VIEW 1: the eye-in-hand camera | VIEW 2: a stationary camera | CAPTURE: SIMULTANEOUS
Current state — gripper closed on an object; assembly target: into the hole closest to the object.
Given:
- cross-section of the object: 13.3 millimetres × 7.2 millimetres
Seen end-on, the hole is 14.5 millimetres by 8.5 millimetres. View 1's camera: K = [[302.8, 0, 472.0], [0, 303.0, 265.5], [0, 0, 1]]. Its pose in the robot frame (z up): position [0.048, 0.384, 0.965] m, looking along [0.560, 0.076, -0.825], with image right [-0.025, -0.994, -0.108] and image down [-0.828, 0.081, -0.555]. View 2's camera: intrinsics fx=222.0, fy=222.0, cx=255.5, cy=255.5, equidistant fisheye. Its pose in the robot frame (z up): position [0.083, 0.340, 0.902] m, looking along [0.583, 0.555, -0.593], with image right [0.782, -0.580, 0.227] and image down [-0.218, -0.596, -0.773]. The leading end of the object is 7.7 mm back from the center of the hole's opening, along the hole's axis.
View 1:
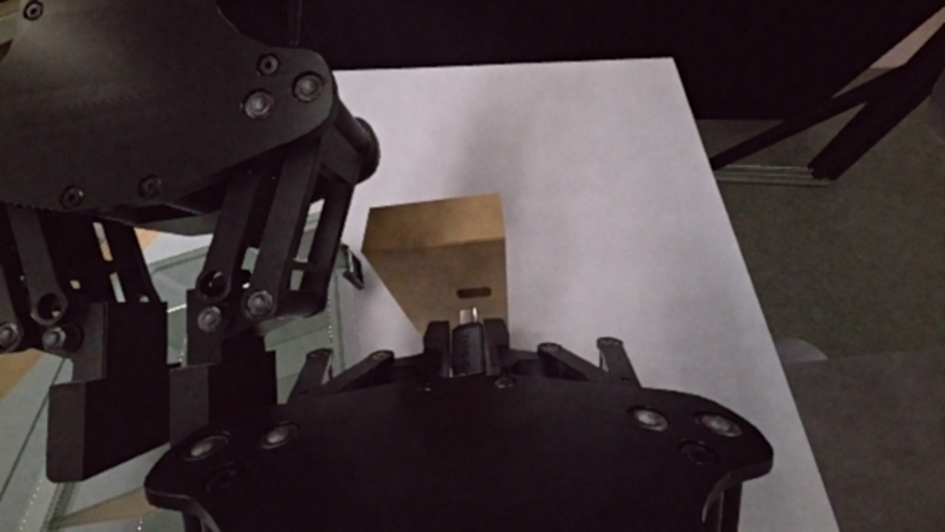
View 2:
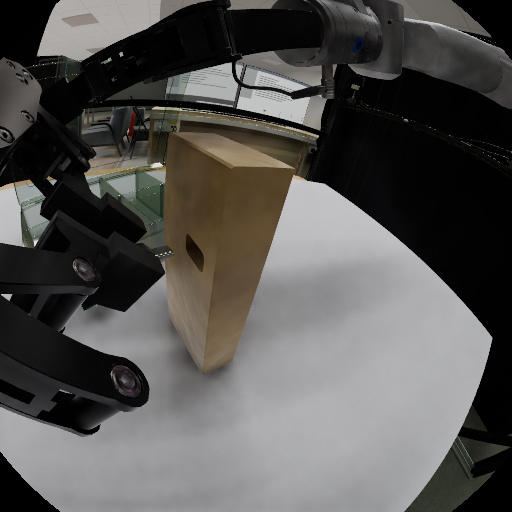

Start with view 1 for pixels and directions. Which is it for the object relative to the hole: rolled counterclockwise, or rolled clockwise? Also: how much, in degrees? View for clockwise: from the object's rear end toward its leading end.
19 degrees counterclockwise
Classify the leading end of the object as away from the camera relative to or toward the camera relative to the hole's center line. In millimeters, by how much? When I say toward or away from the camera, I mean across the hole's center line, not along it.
1 mm toward
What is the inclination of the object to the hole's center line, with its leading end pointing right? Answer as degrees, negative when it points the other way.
0
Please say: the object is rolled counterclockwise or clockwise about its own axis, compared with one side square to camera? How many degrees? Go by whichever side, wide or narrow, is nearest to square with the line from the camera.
25 degrees counterclockwise
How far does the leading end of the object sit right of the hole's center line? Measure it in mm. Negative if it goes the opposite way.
-3
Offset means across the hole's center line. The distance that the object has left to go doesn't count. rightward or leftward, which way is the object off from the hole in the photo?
leftward
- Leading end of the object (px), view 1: [468, 309]
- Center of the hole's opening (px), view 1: [474, 293]
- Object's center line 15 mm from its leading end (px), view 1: [469, 345]
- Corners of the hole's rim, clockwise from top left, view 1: [455, 289], [490, 286], [492, 296], [458, 299]
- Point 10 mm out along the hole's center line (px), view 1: [475, 315]
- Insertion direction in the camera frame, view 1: [-0.04, -0.83, 0.56]
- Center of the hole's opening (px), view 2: [194, 252]
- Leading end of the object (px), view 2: [170, 250]
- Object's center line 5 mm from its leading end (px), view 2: [156, 254]
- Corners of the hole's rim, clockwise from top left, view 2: [186, 231], [204, 255], [202, 275], [185, 250]
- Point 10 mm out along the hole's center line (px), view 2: [166, 259]
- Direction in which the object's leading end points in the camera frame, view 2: [0.77, -0.23, 0.59]
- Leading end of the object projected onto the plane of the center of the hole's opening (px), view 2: [191, 246]
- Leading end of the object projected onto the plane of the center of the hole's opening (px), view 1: [467, 292]
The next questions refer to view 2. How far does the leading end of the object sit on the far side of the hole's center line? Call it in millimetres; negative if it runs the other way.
1
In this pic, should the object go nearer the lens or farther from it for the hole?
Nearer
